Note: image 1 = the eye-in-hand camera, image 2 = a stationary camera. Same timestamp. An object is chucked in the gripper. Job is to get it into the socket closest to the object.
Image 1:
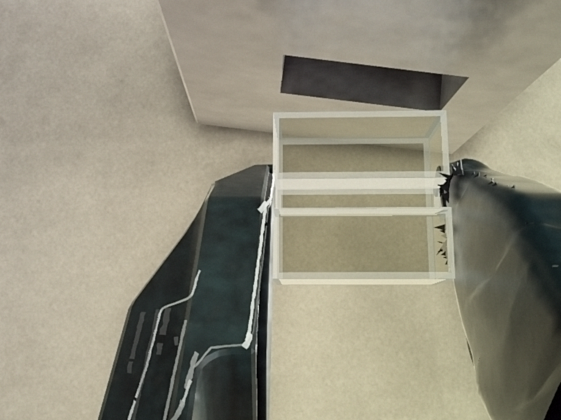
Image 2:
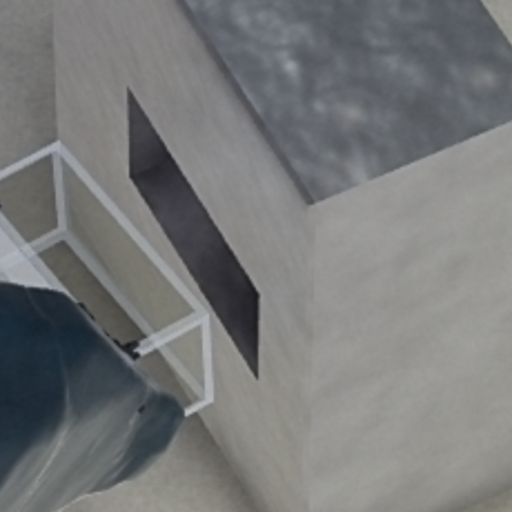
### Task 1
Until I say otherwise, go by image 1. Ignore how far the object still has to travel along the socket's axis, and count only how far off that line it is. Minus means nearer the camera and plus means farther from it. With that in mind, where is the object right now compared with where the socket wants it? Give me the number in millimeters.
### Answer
+4 mm
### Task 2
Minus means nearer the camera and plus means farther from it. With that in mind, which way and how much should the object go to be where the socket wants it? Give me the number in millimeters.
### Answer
-4 mm
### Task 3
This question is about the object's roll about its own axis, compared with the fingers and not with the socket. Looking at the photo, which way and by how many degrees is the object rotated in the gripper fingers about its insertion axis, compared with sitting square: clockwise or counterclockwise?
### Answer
counterclockwise, 3°
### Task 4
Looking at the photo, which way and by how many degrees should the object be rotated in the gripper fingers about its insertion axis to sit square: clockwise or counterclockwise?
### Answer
clockwise, 3°
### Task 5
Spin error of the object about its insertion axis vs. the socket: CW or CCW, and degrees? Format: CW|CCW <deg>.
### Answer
CCW 4
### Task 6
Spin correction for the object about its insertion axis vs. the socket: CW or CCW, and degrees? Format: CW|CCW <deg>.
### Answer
CW 4
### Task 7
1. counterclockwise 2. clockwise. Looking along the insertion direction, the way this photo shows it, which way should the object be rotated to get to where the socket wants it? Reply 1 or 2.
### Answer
2
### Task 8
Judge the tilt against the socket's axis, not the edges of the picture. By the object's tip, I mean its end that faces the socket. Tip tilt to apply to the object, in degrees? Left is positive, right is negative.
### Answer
-6°
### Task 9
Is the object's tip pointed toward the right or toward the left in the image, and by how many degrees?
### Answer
Toward the left, 6°
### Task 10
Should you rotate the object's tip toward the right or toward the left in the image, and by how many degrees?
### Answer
Toward the right, 6°
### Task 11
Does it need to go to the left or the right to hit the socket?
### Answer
right
